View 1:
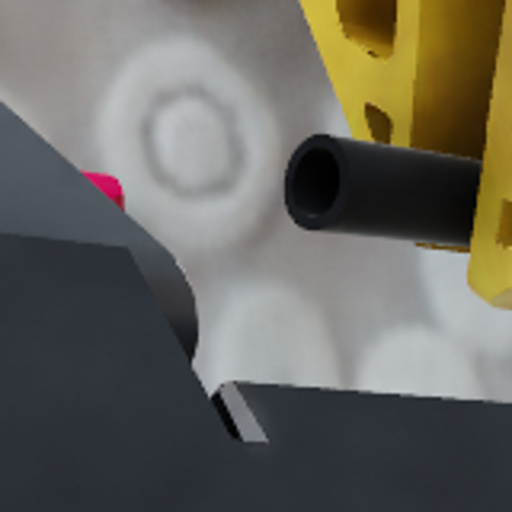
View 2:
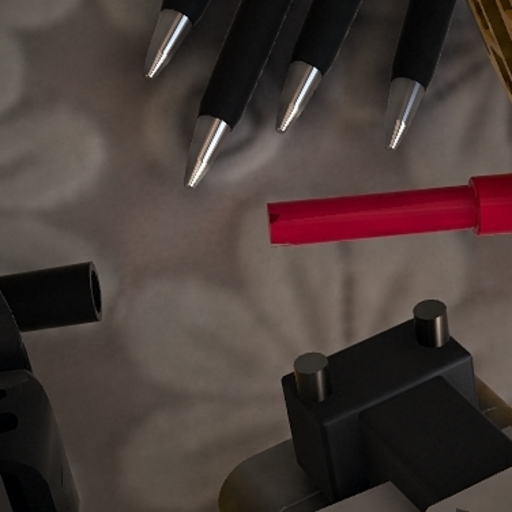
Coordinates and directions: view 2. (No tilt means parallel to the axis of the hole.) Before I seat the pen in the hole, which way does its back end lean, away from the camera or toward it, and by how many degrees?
Away from the camera, by 5 degrees.

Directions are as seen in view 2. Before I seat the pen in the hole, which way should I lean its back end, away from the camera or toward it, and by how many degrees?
Toward the camera, by 5 degrees.

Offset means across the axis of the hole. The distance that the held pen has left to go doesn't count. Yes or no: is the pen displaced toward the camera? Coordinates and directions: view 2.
No

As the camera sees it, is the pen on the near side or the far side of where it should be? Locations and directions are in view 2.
the far side

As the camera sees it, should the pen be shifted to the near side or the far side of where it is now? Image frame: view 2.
the near side

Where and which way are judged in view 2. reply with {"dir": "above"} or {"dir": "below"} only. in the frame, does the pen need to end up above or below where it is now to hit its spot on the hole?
{"dir": "below"}

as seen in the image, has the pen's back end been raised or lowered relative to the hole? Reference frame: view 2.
it's been lowered.

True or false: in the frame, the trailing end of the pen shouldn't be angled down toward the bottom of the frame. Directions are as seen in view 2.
True
